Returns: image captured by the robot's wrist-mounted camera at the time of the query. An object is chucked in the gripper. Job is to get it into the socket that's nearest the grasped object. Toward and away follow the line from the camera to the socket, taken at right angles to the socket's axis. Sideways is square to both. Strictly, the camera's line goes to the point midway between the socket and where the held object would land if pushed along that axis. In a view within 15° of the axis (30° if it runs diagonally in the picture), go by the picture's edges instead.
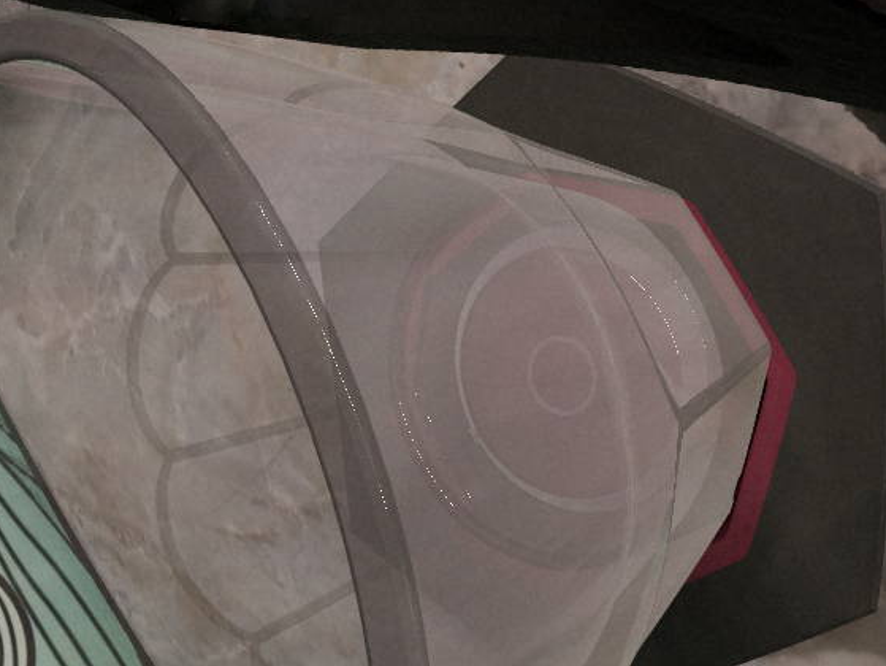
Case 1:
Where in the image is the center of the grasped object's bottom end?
(572,371)
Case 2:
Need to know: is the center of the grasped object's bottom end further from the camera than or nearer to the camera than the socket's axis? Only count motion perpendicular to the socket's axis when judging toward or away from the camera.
Nearer
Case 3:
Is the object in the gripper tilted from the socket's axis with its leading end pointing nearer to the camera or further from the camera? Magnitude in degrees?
Nearer, 1 degree
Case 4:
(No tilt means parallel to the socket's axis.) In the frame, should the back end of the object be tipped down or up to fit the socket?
down
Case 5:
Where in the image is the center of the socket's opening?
(568,401)
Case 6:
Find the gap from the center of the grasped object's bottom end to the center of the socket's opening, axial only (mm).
6.5 mm
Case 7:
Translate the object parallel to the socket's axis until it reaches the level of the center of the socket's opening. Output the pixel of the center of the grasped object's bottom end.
(589,364)
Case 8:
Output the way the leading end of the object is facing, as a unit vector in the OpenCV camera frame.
[0.71, -0.17, 0.68]
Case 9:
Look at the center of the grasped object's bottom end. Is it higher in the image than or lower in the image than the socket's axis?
Higher
